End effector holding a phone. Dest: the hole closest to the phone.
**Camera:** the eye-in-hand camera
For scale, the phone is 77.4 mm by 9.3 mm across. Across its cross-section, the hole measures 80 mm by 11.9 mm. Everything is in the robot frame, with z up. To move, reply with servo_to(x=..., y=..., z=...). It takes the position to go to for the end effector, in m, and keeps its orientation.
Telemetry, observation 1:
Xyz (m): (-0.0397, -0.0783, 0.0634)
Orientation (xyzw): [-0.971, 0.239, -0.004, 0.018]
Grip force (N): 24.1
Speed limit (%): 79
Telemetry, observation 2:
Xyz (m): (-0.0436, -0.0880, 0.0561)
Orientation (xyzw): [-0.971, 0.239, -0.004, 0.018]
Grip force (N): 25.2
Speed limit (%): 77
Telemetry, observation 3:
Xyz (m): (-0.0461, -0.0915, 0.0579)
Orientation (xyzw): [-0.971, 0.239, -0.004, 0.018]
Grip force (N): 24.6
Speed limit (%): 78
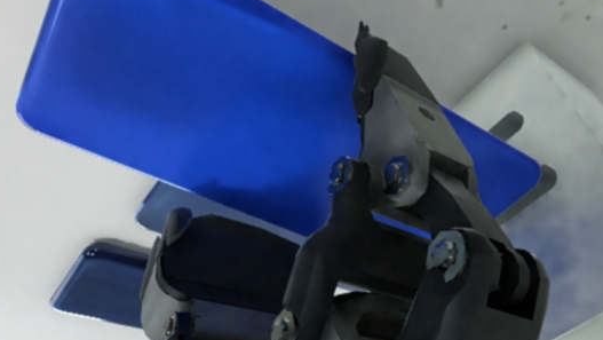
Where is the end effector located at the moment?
(-0.0461, -0.0915, 0.0579)
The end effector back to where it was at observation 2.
servo_to(x=-0.0436, y=-0.0880, z=0.0561)
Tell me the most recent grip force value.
24.6 N
